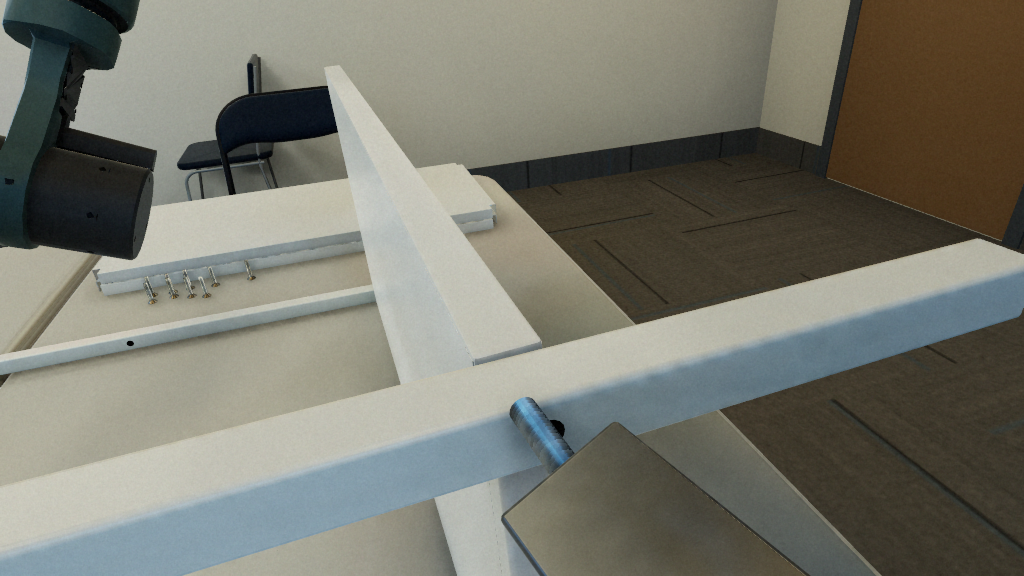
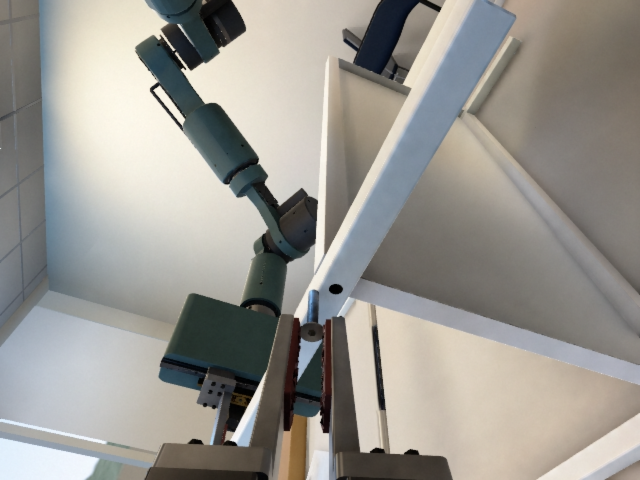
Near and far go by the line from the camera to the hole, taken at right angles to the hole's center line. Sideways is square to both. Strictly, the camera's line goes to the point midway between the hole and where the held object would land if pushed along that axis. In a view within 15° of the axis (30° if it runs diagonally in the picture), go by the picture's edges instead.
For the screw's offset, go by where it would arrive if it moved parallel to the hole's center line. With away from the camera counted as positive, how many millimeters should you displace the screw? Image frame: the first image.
9.9 mm
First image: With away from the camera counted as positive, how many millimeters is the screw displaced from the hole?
-9.9 mm
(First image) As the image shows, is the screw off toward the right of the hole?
No
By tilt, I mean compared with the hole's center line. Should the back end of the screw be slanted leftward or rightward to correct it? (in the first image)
It should be slanted leftward.
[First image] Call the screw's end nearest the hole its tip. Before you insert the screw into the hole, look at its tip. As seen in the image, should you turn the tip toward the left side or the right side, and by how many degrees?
The right side, 4 degrees
